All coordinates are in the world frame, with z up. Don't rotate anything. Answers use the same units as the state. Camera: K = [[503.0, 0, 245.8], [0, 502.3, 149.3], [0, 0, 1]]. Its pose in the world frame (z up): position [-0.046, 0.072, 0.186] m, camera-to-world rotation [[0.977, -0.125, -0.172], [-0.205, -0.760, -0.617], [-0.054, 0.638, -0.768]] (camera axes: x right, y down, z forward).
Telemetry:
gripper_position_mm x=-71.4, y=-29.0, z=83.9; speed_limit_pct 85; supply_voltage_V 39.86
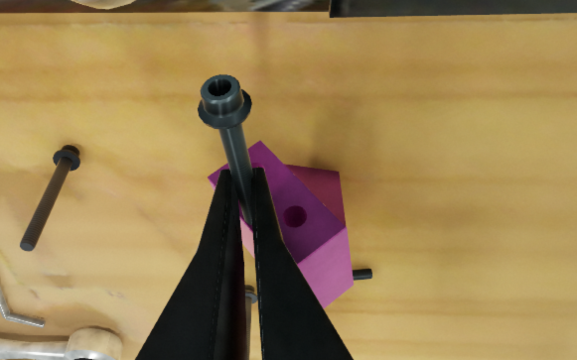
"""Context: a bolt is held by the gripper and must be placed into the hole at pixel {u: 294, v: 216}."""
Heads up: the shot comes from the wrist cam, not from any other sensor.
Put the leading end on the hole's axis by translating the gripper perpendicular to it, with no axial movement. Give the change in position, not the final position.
x=11.8, y=0.4, z=-1.5
